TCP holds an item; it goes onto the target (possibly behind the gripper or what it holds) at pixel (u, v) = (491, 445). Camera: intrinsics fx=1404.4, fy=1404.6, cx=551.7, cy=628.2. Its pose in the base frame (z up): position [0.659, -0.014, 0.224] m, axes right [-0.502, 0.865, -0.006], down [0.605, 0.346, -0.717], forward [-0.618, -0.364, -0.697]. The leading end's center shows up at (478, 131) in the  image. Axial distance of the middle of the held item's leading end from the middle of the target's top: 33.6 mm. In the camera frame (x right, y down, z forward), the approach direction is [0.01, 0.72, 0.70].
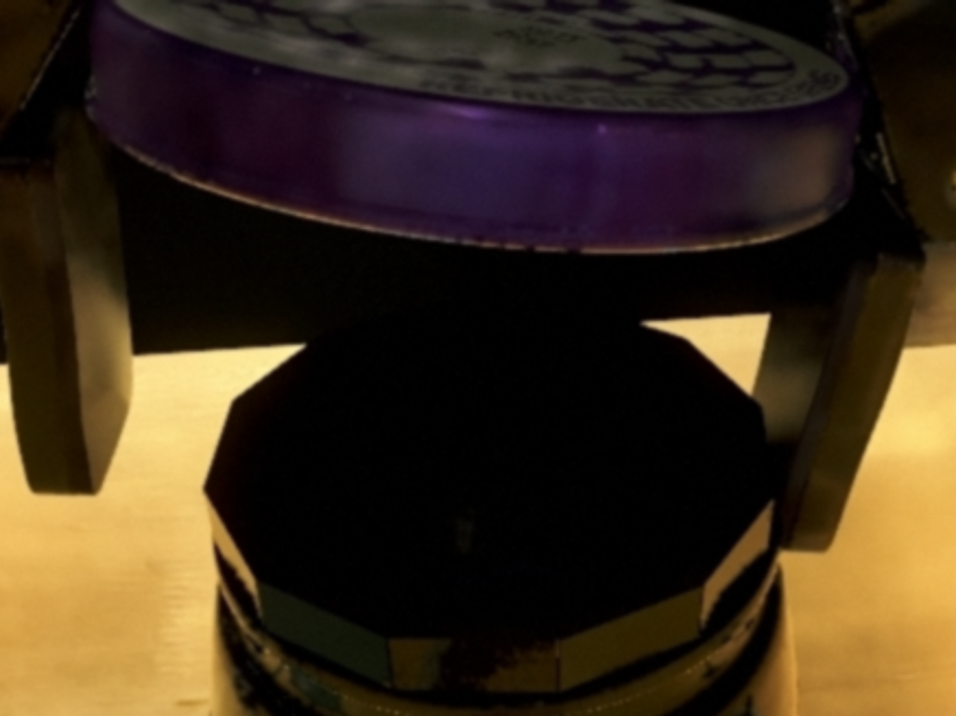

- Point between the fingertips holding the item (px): (438, 530)
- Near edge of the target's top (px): (500, 642)
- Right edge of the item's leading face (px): (841, 170)
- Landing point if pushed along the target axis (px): (492, 436)
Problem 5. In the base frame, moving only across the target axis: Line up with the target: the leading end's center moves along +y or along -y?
+y
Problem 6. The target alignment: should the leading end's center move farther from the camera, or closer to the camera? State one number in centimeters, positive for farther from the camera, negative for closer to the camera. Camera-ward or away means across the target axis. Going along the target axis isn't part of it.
-0.16
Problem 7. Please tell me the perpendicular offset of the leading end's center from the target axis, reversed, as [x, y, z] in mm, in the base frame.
[1.4, 0.8, 0.0]
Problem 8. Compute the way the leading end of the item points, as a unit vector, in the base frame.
[0.24, 0.00, -0.97]
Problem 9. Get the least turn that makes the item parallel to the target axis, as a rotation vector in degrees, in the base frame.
[0, 14, 0]
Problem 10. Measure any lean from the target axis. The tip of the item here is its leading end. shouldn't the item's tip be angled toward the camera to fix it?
no
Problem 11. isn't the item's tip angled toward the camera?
yes
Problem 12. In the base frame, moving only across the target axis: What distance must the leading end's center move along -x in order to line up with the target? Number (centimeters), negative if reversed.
-0.14
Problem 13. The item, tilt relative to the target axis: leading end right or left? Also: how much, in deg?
8° left
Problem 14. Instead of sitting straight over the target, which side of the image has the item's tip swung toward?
Left
